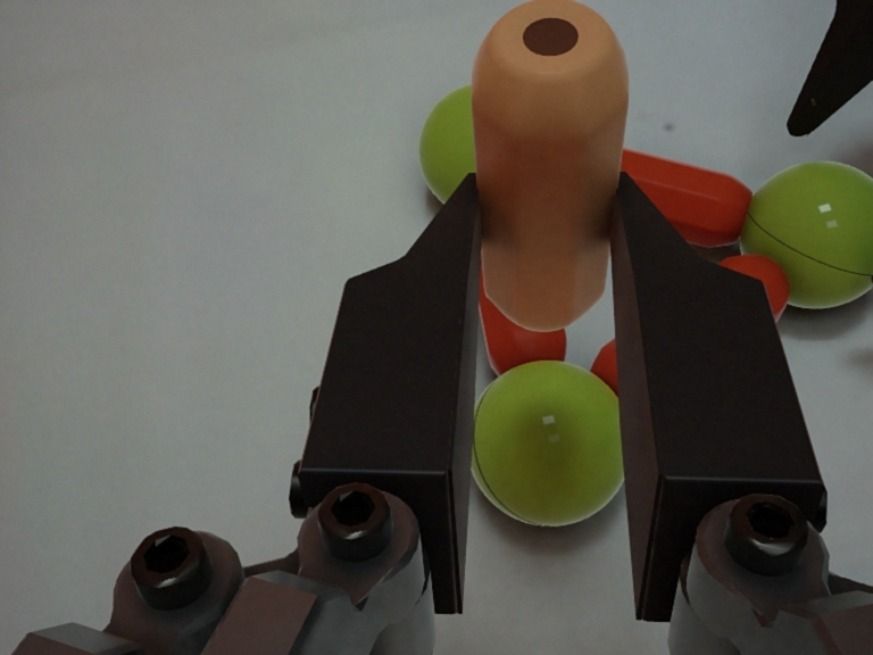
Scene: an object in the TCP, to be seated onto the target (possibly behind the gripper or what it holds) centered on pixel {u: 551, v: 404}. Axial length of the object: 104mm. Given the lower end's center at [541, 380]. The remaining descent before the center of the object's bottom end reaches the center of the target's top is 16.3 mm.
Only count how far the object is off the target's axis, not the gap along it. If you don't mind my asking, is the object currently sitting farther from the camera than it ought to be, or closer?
closer

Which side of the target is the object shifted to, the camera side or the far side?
The camera side, 3.7 mm.

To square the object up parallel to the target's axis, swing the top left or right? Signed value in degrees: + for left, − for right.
-1

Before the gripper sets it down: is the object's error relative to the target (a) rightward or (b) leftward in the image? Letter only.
b

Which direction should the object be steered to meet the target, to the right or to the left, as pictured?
It should be steered to the right.
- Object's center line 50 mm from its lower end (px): [545, 198]
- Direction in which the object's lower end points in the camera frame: [0.08, 0.53, 0.84]
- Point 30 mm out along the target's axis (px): [557, 322]
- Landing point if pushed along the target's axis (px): [538, 421]
